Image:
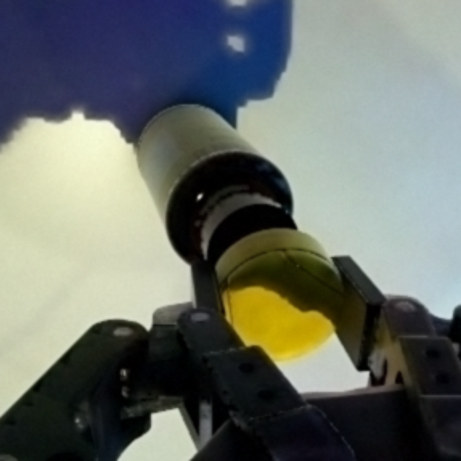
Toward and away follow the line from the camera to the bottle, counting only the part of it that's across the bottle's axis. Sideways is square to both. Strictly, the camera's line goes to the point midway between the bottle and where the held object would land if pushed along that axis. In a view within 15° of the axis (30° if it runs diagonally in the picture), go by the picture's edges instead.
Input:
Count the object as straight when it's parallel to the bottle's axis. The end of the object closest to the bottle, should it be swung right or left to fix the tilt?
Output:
It should be swung left.

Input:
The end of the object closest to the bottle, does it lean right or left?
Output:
It leans right.

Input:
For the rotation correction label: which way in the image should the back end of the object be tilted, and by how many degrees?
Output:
Right, 10°

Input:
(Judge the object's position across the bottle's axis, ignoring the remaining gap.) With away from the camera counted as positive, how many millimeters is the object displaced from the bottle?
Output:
6 mm

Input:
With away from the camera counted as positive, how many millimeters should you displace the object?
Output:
-6 mm
